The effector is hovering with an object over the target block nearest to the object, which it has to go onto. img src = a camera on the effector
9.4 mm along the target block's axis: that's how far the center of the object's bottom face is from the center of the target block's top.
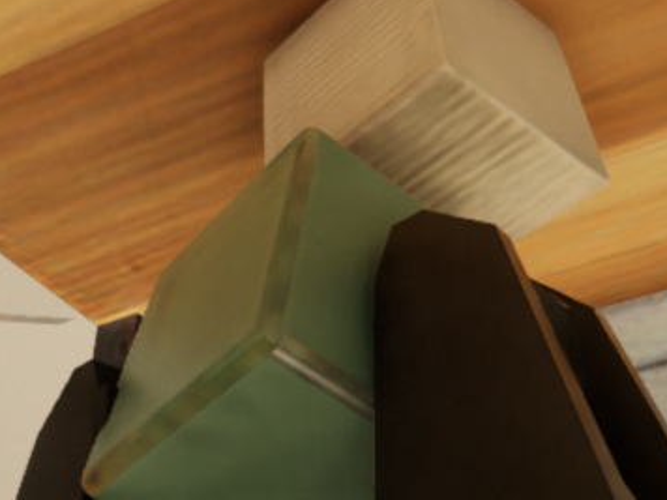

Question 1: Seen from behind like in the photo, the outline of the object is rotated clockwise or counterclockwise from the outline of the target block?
counterclockwise
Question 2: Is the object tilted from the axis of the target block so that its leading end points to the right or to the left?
Right
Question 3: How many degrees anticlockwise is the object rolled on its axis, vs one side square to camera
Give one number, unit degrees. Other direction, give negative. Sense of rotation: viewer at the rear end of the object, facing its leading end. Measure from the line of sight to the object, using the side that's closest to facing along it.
-33
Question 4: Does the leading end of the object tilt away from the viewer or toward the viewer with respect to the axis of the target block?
Away
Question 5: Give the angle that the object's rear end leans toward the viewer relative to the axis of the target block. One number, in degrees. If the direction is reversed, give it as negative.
13
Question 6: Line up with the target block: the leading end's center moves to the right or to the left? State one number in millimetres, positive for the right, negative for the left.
13
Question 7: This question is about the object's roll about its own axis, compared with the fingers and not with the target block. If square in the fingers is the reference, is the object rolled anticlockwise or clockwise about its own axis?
Anticlockwise
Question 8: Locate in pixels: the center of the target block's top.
[437, 201]
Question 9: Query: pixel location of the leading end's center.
[335, 272]
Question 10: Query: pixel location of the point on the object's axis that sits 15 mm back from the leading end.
[320, 377]
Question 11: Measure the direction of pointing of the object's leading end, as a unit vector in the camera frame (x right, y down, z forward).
[0.14, -0.56, 0.81]
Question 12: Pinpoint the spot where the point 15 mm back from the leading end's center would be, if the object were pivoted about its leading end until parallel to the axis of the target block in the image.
[345, 396]
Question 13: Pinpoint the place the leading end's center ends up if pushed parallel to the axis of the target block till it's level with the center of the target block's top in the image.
[330, 206]
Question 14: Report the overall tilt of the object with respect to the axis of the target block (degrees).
15
